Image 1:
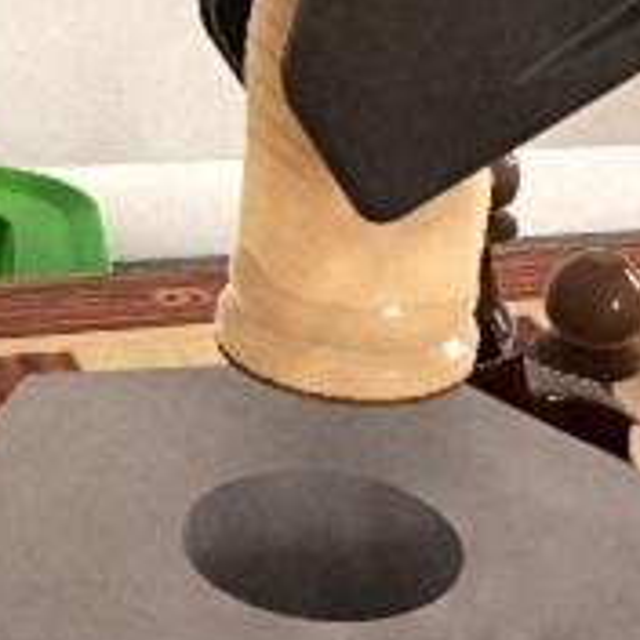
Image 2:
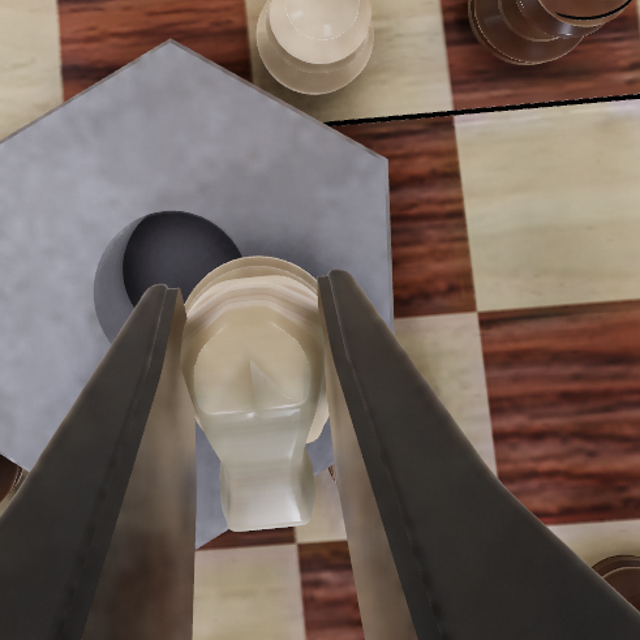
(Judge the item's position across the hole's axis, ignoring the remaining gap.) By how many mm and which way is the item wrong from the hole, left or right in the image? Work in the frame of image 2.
10.6 mm right

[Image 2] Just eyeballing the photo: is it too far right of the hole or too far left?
It's too far right.

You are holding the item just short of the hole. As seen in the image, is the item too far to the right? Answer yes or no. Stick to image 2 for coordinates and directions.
Yes

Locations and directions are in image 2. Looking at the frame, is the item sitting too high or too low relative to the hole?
Too low
